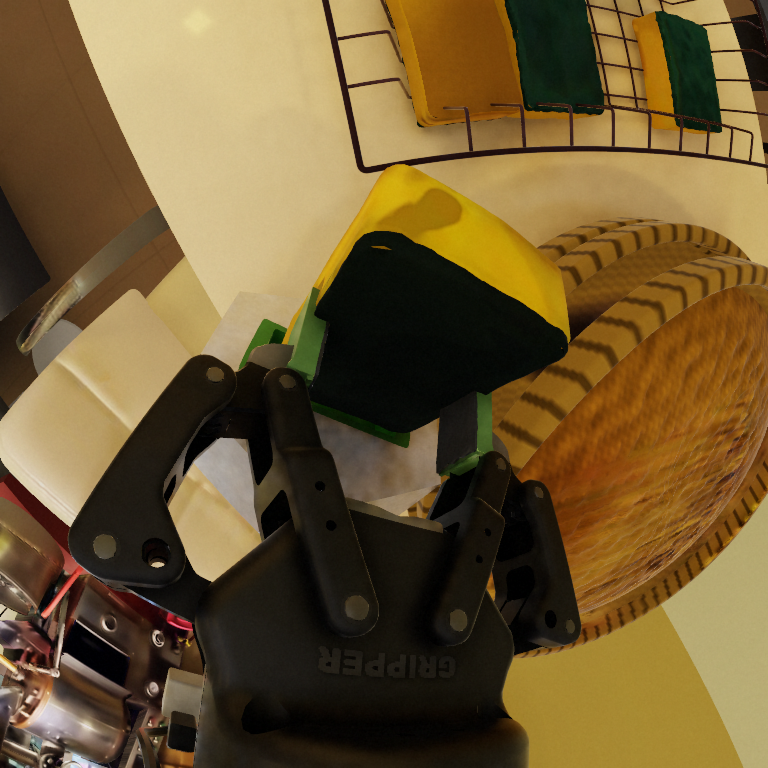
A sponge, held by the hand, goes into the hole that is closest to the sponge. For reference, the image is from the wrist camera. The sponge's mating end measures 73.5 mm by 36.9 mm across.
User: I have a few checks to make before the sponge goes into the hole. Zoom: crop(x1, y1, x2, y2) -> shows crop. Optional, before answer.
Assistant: crop(120, 90, 520, 490)
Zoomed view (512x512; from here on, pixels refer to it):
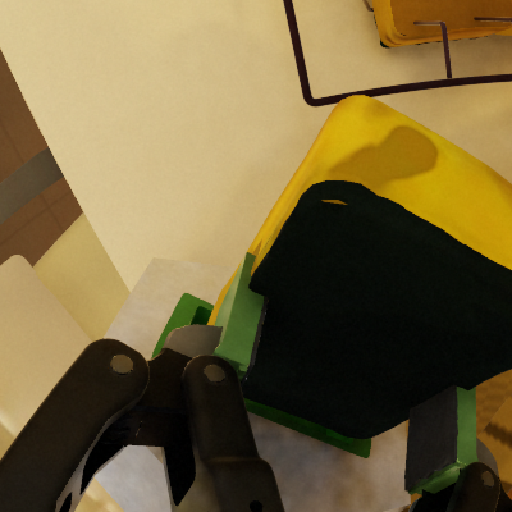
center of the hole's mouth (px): (273, 373)
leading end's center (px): (290, 370)
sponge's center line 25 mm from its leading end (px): (317, 345)
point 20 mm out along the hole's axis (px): (296, 339)
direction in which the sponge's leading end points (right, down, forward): [-0.46, 0.34, 0.82]
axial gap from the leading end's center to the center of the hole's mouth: 6.2 mm
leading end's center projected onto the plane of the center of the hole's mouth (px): (283, 380)
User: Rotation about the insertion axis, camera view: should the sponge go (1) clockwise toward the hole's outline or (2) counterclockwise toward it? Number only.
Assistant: 1
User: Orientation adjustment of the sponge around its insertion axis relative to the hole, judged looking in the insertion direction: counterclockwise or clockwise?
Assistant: clockwise
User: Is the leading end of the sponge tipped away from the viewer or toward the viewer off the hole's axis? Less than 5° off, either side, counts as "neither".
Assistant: away
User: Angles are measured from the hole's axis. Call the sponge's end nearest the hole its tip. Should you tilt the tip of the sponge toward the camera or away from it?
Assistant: toward
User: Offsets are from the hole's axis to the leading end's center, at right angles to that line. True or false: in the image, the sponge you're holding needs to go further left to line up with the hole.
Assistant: True
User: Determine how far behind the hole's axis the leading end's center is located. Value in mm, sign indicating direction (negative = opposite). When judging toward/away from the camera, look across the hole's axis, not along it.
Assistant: -0.1
